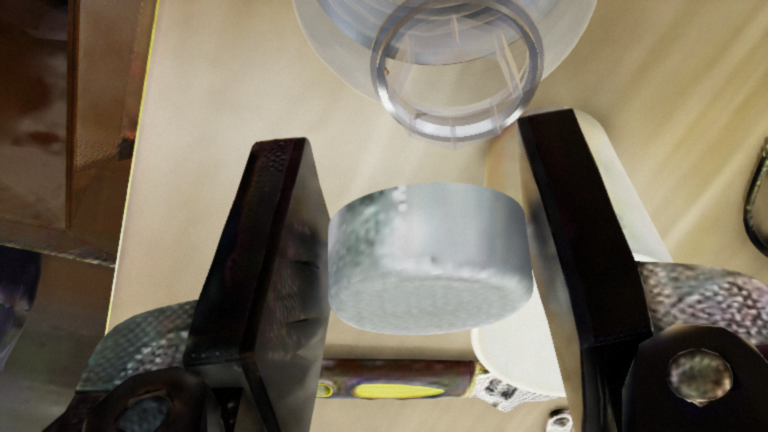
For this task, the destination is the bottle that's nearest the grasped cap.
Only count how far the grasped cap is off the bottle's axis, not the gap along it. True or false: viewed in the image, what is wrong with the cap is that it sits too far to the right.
False
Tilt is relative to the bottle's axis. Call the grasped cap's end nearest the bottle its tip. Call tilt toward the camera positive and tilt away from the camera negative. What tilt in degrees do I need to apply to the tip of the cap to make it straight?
-23°
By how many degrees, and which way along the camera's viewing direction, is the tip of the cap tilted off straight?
23° toward the camera
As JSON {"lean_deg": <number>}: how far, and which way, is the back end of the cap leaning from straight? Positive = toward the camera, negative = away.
{"lean_deg": -23}
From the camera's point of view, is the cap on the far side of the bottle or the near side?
The near side
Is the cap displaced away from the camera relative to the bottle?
No
